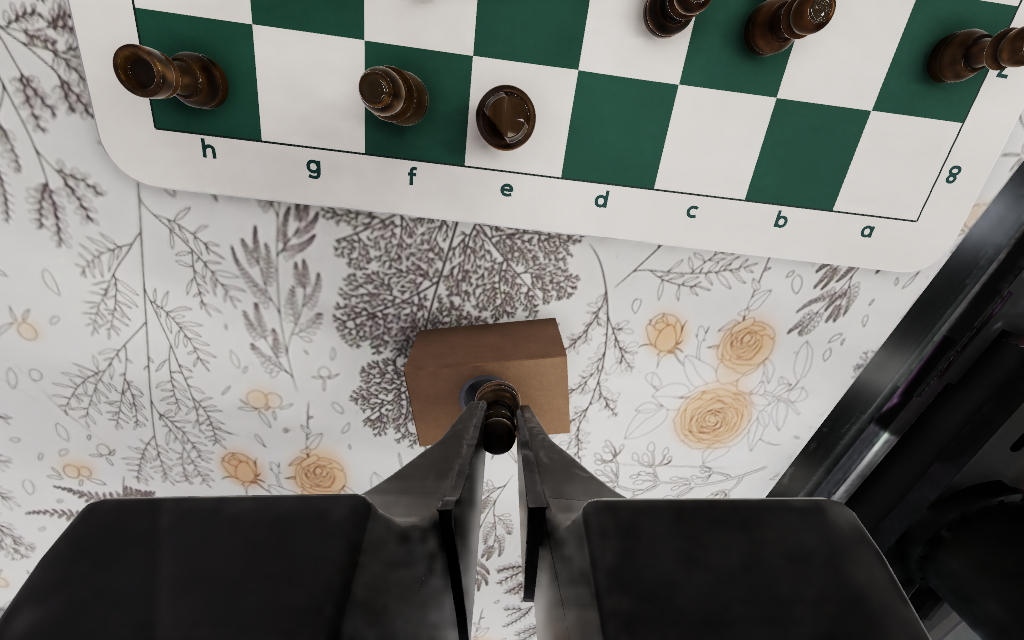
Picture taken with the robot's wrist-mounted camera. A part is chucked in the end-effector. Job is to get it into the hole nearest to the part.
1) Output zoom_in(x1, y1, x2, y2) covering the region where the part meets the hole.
zoom_in(430, 280, 620, 470)
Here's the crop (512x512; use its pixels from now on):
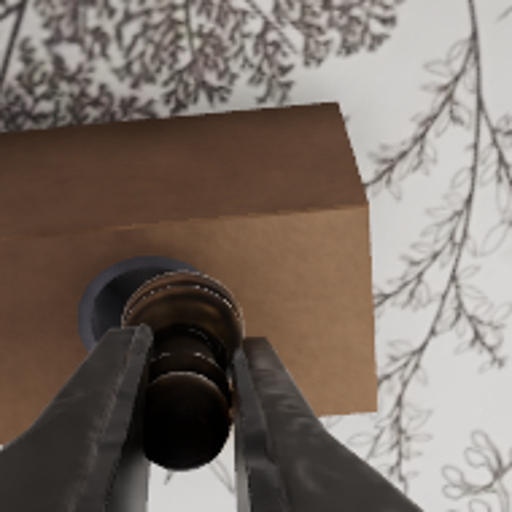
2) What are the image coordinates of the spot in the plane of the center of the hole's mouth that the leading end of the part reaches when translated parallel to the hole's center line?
(182, 285)
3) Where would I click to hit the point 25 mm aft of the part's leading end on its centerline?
(181, 428)
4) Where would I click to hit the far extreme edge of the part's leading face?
(181, 381)
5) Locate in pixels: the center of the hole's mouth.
(151, 320)
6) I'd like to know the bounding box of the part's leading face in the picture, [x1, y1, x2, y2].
[121, 270, 243, 381]
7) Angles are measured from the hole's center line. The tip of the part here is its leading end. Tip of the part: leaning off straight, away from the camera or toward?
Away
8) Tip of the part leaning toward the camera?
No
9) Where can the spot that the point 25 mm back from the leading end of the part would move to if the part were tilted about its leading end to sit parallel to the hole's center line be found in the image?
(182, 451)
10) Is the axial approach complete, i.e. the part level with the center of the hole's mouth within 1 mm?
No
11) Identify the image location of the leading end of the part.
(182, 327)
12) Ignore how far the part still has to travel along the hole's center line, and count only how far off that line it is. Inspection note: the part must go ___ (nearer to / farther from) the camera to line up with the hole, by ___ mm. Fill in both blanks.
Farther from, 6.1 mm
